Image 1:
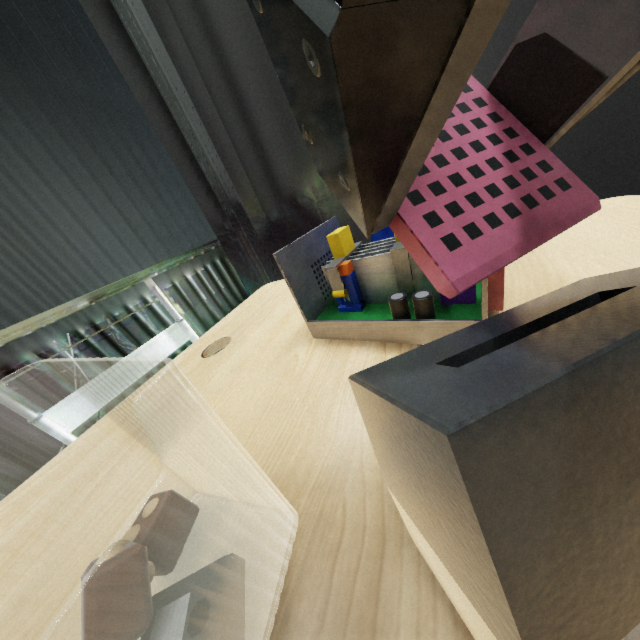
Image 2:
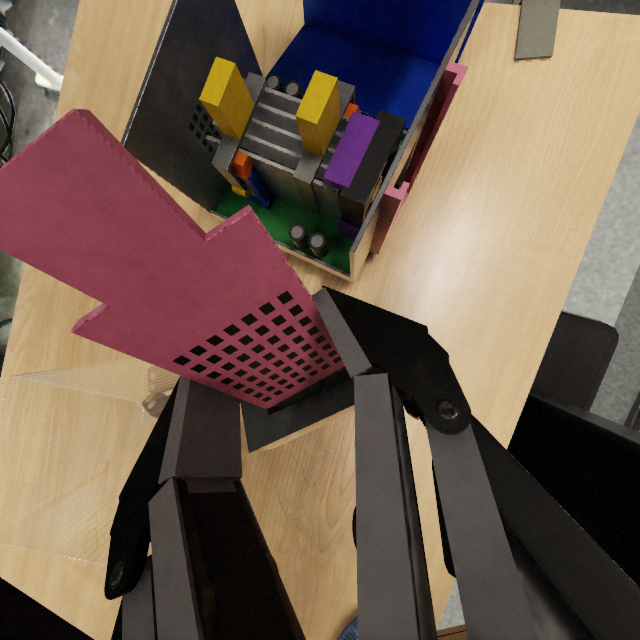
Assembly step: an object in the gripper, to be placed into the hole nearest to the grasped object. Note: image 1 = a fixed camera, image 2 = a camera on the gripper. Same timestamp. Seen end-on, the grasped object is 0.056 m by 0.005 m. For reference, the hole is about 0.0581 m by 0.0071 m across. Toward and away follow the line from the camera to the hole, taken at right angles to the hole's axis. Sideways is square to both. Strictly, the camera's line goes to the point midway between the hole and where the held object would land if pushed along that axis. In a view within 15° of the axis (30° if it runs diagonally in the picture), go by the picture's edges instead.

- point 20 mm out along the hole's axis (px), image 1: (511, 248)
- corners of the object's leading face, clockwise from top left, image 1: (447, 300), (585, 218), (604, 207), (460, 293)
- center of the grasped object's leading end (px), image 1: (532, 250)
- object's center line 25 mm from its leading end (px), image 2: (286, 365)
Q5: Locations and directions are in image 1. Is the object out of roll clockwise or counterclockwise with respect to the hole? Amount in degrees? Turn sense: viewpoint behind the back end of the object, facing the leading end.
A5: 1 degree counterclockwise
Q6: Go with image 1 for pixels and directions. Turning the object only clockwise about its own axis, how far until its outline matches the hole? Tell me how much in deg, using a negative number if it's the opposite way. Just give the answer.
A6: 1
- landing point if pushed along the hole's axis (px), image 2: (316, 388)
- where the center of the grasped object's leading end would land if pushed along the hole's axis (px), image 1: (557, 316)
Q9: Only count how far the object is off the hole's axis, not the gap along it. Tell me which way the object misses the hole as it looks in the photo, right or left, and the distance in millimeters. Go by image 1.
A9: Right, 3.4 millimeters
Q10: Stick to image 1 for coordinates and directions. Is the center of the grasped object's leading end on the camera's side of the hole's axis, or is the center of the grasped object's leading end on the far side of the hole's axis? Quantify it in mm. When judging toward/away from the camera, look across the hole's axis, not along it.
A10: 3.4 mm to the far side
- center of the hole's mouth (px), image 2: (309, 390)
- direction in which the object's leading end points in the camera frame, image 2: [0.41, 0.55, 0.73]
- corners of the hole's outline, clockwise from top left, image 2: (265, 404), (348, 365), (353, 376), (268, 415)
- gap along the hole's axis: 17.9 mm
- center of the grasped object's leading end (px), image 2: (309, 382)
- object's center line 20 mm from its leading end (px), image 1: (480, 193)
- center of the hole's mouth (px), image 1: (540, 323)
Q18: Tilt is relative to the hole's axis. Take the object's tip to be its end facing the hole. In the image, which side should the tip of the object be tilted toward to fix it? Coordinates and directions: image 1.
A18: Left
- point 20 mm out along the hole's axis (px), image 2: (300, 384)
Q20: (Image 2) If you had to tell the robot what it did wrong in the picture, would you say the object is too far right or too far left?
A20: I'd say it's too far right.
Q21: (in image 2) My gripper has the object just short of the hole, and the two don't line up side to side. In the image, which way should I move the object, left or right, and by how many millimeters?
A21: Left, 4.7 mm
